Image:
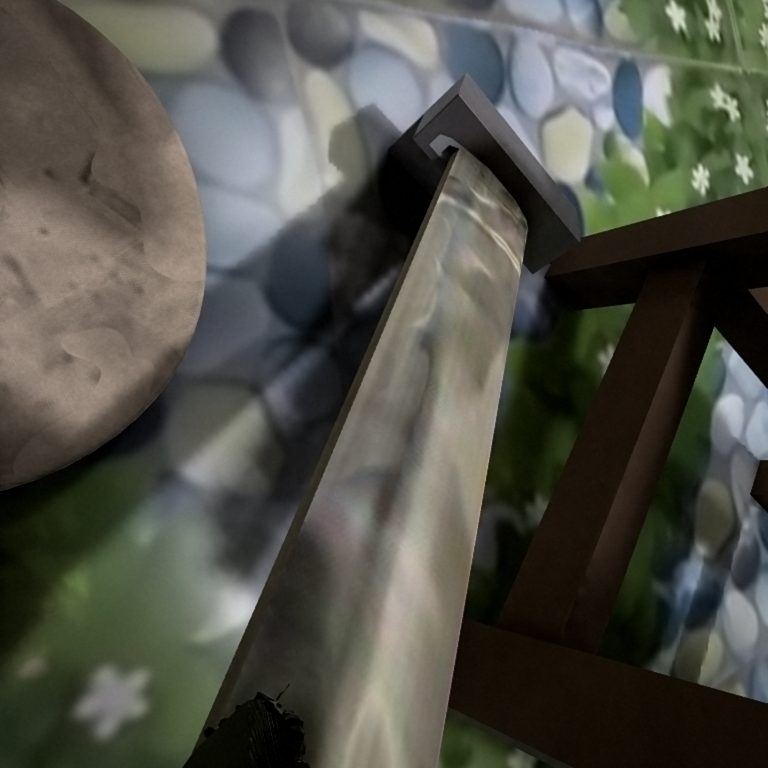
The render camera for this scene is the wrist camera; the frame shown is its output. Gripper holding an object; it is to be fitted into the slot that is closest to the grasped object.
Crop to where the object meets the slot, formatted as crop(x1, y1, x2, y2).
crop(290, 60, 710, 480)
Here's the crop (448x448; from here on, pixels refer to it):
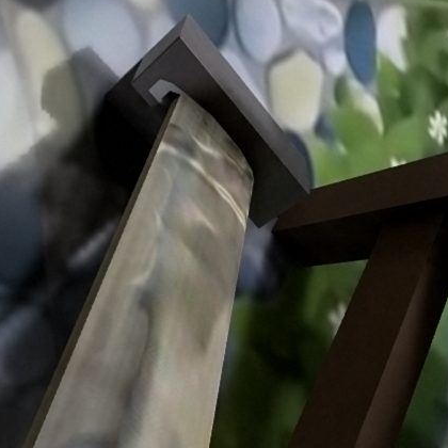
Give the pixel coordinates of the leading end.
[217, 139]
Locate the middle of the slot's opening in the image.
[207, 136]
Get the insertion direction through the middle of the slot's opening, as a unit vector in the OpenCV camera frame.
[0.20, -0.63, 0.75]
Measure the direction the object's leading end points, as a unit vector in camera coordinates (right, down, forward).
[0.25, -0.66, 0.71]
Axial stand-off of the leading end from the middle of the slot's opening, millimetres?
0.6 mm
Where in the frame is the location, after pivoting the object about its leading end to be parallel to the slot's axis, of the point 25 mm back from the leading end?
[214, 164]
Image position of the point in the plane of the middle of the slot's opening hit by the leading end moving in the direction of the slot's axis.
[217, 138]
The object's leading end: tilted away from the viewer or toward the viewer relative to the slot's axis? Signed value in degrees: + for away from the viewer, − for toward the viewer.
-3
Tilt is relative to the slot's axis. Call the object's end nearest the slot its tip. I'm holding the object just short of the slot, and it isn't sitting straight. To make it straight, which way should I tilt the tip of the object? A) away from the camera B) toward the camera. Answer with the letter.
A
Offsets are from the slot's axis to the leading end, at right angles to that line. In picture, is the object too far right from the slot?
Yes
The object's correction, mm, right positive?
-4.2 mm
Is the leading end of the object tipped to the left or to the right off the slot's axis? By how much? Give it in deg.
3 deg right
